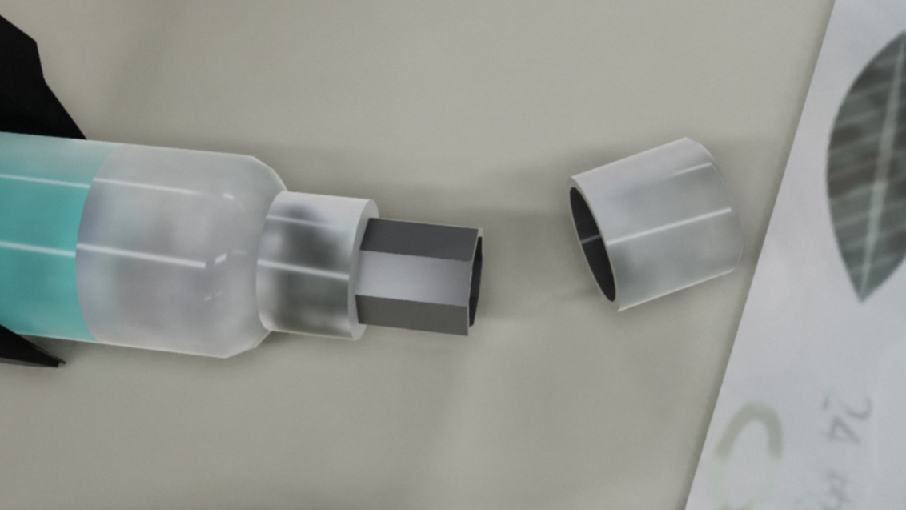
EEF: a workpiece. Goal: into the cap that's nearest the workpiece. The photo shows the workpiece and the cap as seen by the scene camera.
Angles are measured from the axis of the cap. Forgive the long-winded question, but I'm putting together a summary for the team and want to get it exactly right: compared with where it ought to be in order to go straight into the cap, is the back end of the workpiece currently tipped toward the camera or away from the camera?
Away
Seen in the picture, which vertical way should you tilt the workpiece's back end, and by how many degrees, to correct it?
Down, 25.1°
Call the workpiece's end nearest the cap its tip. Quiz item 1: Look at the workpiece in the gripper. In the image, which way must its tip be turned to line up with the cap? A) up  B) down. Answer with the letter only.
A
